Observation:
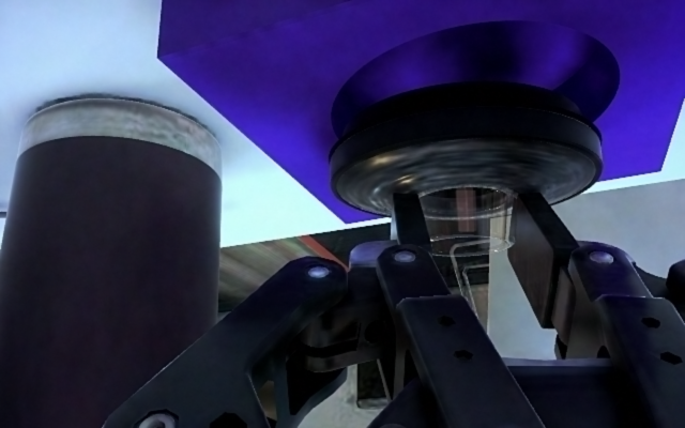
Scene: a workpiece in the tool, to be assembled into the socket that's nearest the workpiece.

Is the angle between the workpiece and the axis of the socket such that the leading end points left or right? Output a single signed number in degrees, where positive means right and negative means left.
3.5

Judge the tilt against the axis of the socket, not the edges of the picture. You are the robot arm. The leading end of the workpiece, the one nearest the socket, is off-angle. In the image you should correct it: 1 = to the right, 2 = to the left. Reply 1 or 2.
2

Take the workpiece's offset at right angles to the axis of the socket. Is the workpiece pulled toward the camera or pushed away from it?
pushed

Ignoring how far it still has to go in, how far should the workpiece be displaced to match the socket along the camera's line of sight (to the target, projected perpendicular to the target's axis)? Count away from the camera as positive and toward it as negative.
-3 mm

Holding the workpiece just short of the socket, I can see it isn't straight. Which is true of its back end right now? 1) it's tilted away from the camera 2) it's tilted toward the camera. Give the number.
1

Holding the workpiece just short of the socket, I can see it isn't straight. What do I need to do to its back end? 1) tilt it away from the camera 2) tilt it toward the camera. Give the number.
2

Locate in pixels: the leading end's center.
(458, 137)

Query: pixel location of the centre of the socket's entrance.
(469, 113)

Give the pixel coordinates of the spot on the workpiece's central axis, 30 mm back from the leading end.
(463, 235)

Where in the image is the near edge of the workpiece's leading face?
(448, 83)

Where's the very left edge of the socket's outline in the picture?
(335, 134)

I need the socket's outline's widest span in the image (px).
292 px

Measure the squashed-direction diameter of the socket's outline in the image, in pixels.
144 px

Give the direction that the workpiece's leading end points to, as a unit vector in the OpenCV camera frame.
[0.00, -0.96, 0.27]

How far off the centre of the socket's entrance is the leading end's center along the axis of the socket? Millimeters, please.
6 mm

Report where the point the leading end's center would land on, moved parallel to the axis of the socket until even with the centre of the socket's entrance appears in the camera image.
(456, 121)

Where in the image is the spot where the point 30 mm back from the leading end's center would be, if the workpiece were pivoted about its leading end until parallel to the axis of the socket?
(470, 232)

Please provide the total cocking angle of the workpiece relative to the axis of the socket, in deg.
5.7°
